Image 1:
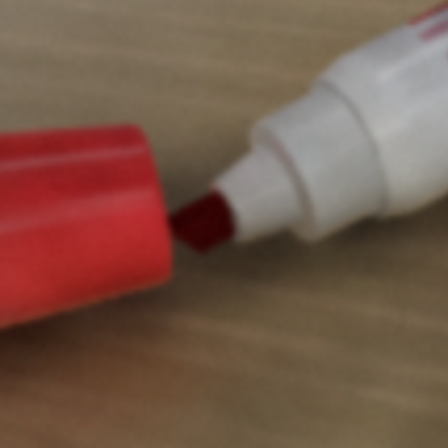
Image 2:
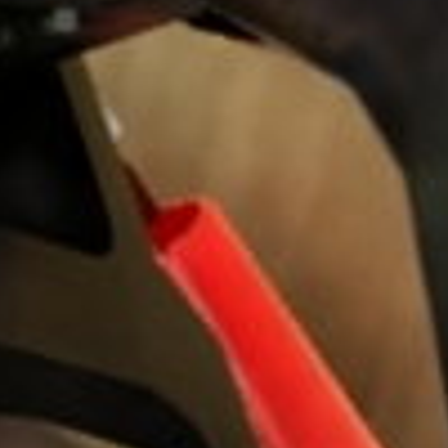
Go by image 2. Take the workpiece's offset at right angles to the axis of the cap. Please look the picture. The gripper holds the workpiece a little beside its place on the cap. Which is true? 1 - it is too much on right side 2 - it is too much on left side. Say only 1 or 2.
1

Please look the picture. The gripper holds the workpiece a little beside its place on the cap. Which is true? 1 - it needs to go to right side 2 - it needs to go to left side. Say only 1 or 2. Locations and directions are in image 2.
2

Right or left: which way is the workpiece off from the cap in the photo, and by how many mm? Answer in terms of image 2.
Right, 3 mm

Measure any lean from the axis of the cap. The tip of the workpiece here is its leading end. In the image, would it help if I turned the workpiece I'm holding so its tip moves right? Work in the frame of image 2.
No

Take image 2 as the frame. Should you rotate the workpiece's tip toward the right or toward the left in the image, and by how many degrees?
Toward the left, 13.8°

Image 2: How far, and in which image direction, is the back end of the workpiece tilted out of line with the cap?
13.8° to the left

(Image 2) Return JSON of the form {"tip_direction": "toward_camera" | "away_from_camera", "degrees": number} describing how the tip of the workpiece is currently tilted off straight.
{"tip_direction": "away_from_camera", "degrees": 8.1}

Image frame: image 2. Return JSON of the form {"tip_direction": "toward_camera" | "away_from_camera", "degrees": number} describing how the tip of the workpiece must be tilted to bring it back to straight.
{"tip_direction": "toward_camera", "degrees": 8.1}

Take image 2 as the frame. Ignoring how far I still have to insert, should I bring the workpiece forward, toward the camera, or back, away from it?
I should bring it forward.
